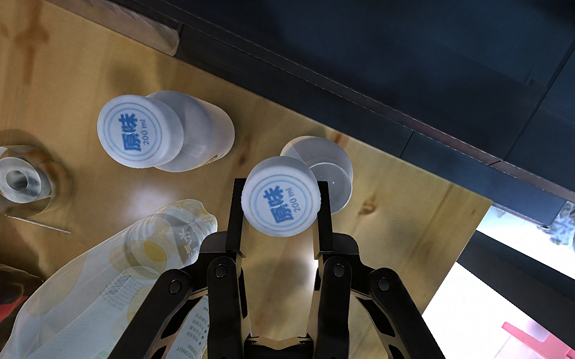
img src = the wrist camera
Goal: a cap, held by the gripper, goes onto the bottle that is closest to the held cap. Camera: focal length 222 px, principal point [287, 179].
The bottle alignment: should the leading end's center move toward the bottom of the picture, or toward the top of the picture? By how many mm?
down, 0.9 mm
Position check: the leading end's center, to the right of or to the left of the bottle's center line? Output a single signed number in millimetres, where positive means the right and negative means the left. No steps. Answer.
-24.7
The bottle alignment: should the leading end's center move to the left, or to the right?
right
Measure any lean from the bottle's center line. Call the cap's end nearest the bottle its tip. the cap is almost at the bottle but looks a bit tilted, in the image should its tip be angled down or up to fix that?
its tip should be angled down.
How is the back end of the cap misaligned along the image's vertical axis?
Tilted down
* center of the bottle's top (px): [324, 189]
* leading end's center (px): [281, 190]
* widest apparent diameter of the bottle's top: 57 px
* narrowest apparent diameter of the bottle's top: 54 px
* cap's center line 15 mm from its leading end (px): [281, 202]
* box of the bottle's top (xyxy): [295, 160, 352, 216]
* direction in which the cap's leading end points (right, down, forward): [-0.01, -0.35, 0.94]
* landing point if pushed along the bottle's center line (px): [281, 188]
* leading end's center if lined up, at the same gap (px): [326, 191]
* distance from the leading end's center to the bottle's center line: 24.7 mm
